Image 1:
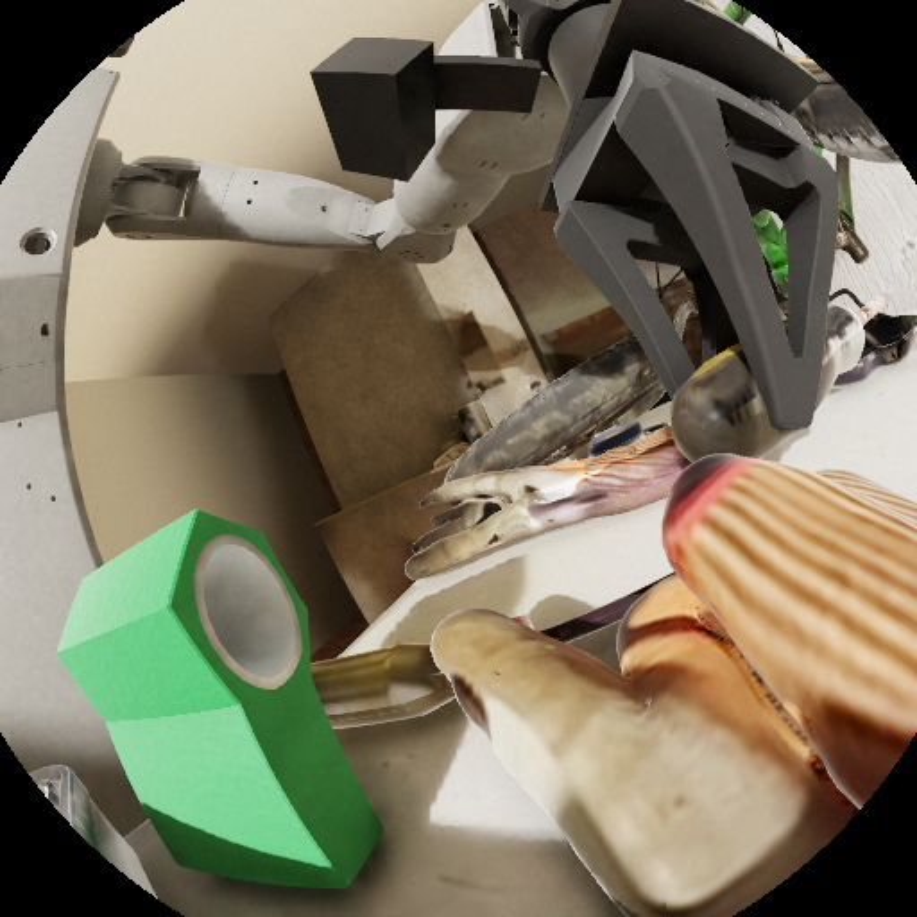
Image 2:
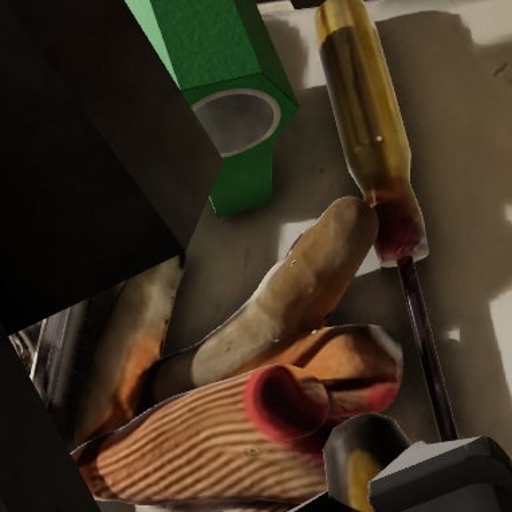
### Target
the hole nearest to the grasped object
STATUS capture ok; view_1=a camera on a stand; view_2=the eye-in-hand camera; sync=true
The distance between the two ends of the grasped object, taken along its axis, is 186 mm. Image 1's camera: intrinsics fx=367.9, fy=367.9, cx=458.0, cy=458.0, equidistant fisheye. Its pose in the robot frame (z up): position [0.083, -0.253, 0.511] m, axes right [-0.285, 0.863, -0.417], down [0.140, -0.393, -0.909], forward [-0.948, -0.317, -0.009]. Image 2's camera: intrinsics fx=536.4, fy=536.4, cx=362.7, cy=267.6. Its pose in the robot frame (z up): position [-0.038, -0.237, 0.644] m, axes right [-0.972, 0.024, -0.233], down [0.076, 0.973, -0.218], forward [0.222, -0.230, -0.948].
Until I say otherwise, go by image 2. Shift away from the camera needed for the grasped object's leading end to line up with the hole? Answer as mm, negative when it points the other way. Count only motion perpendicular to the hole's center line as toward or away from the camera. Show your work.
Image 2: leading end at [351, 416], hole at [230, 125]
Image 1: leading end at [686, 440], hole at [254, 610]
Let g be the gap along the axis, d the offset away from image 2's camera, and s the offset to the right in image 2
s ≈ 3.6 mm
In image 2 it looks 83.7 mm out along the axis: 0.81 g + 0.58 d - 0.01 s = 83.7
In image 1 it looks 5.9 mm across the axis (down is positive): 1.0 d + 0.09 s = 5.9
Solving: g = 99.4 mm, d = 5.6 mm
Answer: -5.6

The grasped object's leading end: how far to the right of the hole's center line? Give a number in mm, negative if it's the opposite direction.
3.6
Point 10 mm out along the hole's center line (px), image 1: [290, 596]
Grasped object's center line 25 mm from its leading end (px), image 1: [748, 400]
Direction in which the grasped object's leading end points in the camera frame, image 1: [-0.91, 0.42, -0.06]
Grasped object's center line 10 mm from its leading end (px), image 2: [365, 451]
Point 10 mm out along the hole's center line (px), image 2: [239, 151]
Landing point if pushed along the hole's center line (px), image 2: [244, 131]
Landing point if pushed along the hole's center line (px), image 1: [272, 632]

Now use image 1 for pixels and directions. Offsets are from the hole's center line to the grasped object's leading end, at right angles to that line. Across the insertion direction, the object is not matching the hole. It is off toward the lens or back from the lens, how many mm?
Back from the lens, 3.3 mm.

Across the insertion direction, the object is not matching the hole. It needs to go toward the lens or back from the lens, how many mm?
Toward the lens, 3.3 mm.
